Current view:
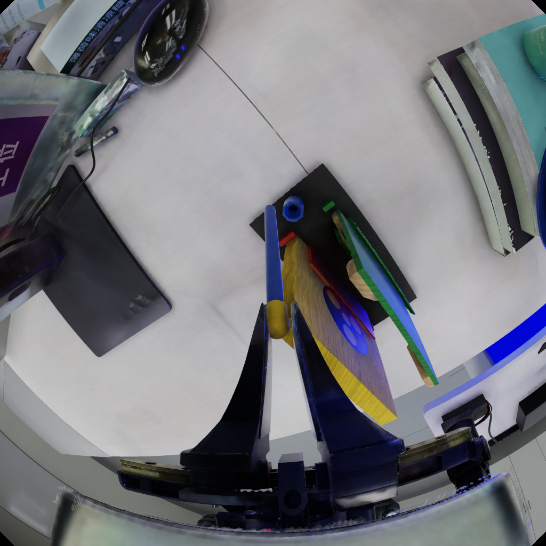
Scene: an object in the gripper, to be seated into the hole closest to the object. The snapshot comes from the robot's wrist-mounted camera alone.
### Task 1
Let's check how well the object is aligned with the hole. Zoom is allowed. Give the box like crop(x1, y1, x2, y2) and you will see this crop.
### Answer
crop(220, 160, 320, 260)
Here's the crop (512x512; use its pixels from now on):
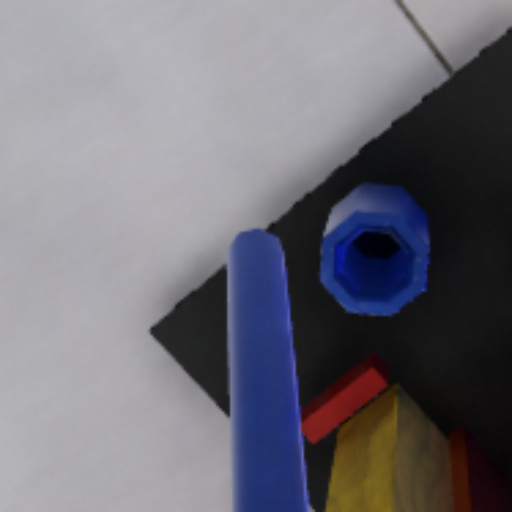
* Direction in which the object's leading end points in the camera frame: [-0.04, -0.66, 0.75]
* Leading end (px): (254, 245)

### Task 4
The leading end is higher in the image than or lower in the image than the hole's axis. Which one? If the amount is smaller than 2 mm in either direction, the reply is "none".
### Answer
Higher

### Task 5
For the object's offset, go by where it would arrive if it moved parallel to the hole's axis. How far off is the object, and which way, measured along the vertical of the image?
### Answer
3 mm toward the top
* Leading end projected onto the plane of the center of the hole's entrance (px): (255, 244)

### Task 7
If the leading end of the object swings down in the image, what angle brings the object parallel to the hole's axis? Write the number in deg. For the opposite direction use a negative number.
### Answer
15

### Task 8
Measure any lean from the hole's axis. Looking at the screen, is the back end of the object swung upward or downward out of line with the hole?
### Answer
downward

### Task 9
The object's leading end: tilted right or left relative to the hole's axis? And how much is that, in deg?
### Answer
Left, 8 deg
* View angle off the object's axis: 27 deg
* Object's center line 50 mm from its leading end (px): (265, 410)

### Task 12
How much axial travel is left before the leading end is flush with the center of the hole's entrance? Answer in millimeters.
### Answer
Unclear from nearly end-on: roughly 0 to 14 mm. A side view would settle it.
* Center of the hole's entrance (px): (373, 264)
